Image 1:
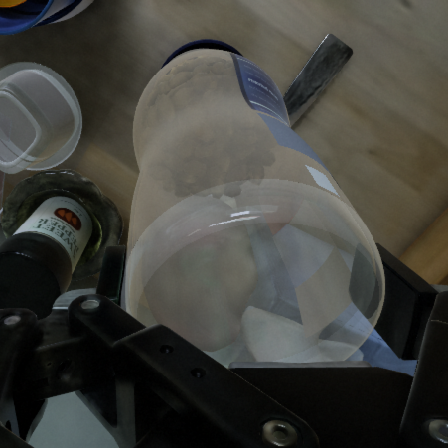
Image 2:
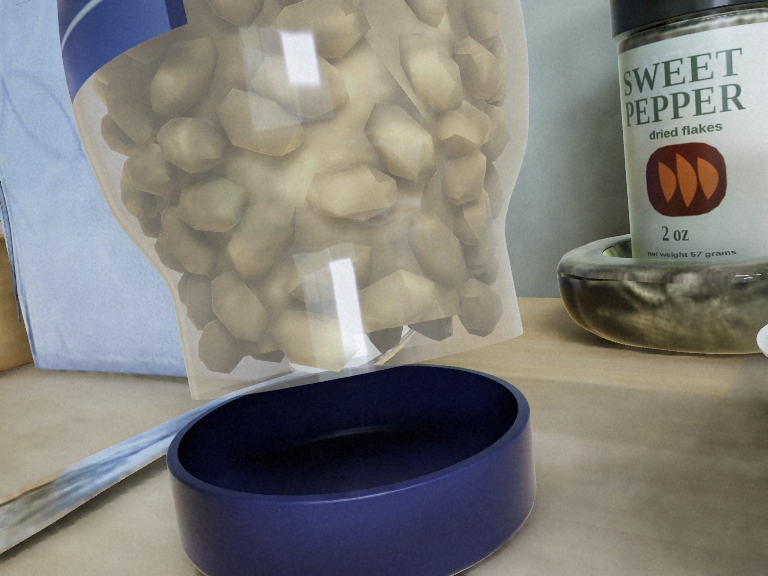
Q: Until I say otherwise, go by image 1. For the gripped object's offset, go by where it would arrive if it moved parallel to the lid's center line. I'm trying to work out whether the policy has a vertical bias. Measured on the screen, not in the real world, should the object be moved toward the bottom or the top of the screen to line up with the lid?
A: Top
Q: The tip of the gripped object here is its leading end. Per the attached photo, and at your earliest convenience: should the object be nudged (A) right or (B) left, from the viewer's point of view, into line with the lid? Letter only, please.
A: A
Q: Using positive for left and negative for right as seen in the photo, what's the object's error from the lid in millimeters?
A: +2.9 mm
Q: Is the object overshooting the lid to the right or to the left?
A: left
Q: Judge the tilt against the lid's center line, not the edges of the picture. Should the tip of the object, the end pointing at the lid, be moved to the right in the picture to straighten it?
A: Yes
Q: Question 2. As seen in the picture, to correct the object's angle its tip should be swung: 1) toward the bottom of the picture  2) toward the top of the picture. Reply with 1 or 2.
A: 1
